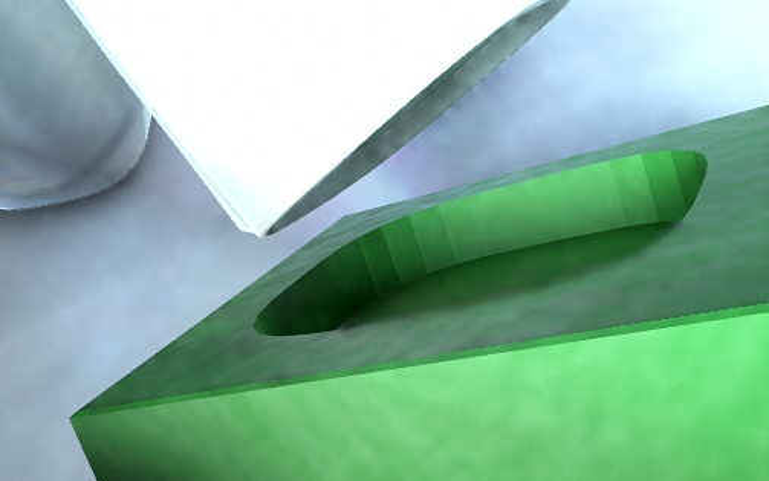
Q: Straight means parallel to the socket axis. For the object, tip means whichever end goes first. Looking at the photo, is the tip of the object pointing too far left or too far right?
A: It's pointing too far right.
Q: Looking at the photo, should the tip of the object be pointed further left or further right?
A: It should be pointed further left.
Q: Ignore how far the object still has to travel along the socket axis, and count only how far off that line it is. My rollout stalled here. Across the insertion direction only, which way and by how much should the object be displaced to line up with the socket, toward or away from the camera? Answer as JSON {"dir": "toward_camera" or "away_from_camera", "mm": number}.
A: {"dir": "toward_camera", "mm": 23.4}
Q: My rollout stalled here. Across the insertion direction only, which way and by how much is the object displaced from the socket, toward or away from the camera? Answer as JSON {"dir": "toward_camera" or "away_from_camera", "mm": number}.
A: {"dir": "away_from_camera", "mm": 23.4}
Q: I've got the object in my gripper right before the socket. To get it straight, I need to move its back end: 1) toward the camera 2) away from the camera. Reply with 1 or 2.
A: 1
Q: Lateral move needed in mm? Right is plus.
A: 2.3 mm
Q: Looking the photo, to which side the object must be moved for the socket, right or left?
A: Right
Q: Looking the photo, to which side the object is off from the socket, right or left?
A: Left
